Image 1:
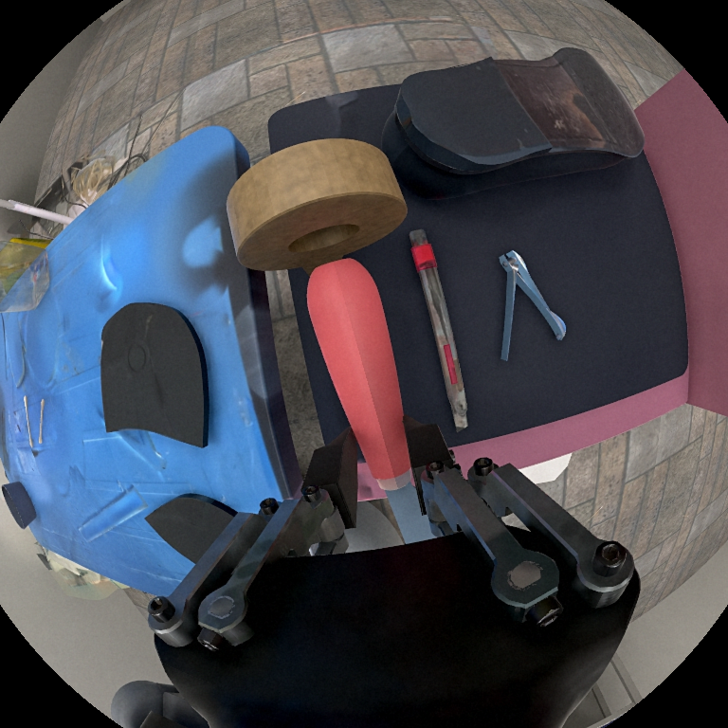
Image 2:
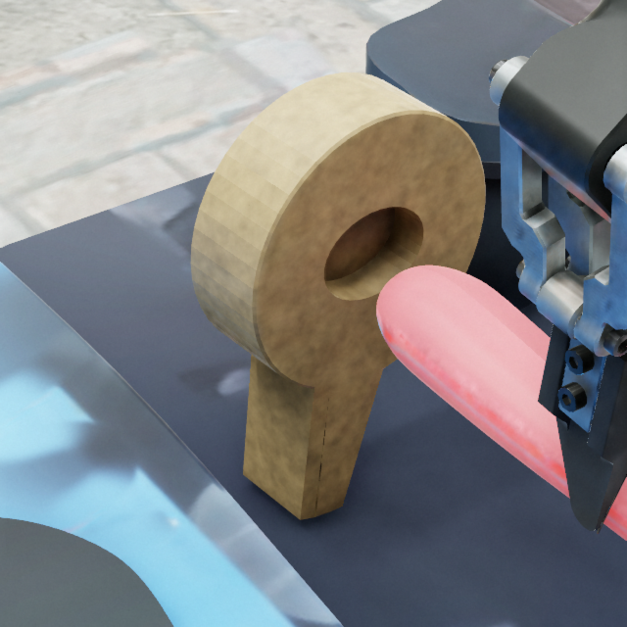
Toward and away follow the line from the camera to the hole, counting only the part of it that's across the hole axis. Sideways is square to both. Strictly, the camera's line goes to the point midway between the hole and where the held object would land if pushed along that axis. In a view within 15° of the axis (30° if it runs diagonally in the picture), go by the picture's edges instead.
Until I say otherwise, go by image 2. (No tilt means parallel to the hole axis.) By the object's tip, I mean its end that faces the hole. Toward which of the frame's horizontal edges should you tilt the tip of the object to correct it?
Toward the bottom edge
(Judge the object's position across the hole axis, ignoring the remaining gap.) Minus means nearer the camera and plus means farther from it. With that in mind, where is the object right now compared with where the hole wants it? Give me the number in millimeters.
+3 mm
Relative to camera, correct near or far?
Near
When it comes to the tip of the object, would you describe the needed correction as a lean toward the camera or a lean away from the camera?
Away
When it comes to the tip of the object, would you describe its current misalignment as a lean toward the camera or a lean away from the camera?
Toward
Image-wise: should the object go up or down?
Up
